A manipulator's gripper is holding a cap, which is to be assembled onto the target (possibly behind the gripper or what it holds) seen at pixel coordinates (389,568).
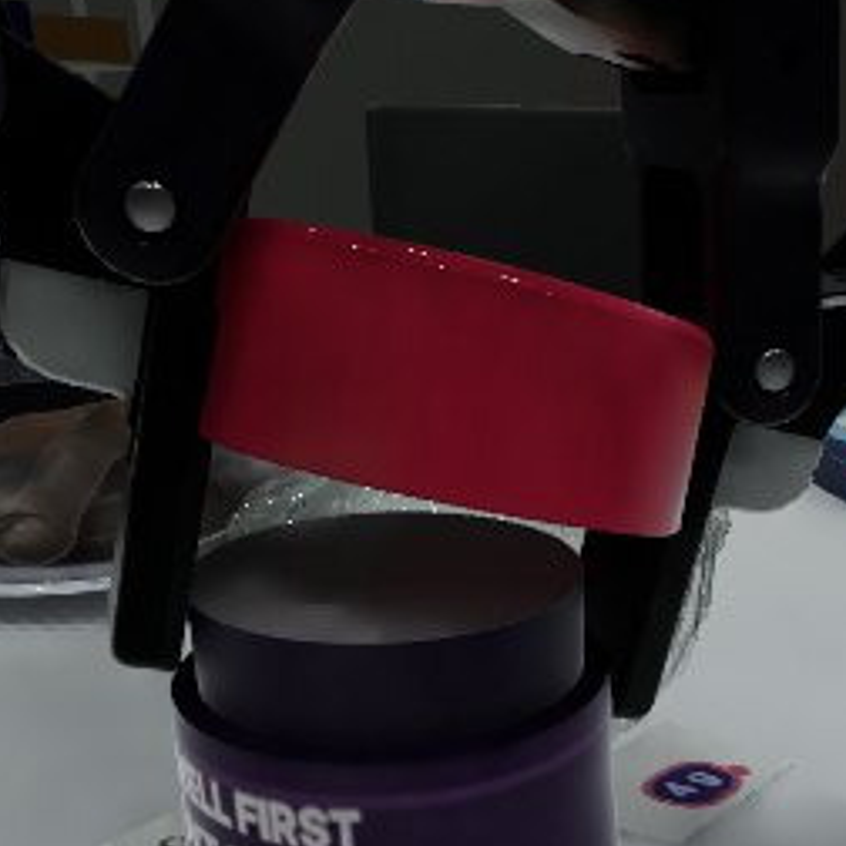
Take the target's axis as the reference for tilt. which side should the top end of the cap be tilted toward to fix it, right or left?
left
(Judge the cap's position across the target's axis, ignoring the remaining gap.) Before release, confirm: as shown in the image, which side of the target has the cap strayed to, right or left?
Right
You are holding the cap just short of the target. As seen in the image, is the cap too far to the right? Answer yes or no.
Yes
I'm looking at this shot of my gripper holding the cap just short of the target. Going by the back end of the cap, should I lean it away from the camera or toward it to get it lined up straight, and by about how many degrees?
Toward the camera, 10°
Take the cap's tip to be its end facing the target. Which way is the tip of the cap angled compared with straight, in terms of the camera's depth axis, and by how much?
Toward the camera, 10°
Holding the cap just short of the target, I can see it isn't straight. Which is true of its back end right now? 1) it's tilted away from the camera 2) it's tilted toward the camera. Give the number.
1
